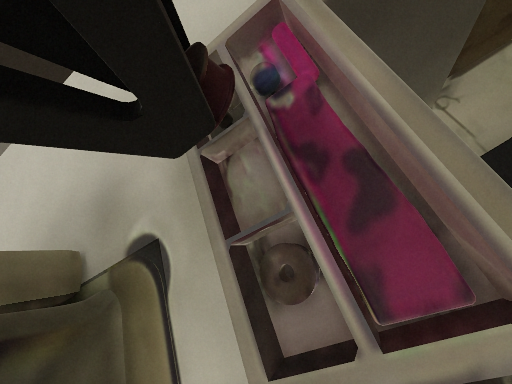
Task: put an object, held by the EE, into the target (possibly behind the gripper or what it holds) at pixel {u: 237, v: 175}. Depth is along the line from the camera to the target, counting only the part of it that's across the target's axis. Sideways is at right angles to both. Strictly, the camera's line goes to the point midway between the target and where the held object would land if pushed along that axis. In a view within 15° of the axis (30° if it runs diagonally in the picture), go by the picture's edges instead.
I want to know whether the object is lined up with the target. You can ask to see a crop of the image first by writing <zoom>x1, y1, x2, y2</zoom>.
<zoom>130, 30, 390, 290</zoom>
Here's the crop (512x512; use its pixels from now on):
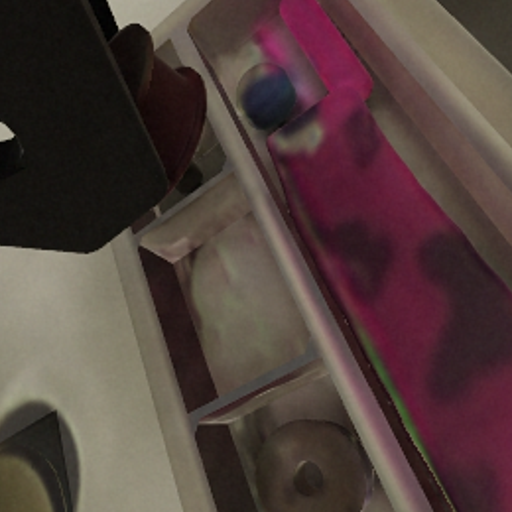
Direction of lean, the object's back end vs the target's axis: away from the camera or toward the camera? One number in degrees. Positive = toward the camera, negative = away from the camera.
-13
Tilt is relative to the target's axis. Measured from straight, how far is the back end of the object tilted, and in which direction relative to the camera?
13°, away from the camera
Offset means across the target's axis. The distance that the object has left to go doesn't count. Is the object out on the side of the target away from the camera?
No
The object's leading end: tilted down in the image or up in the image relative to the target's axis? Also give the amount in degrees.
up, 10°
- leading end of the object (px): [157, 143]
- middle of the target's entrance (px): [211, 286]
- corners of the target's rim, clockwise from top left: [134, 241], [233, 170], [317, 347], [187, 414]
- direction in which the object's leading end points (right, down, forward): [0.68, 0.21, 0.71]
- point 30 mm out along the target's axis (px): [102, 223]
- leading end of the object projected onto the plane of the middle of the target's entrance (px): [253, 235]
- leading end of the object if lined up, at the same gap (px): [99, 221]
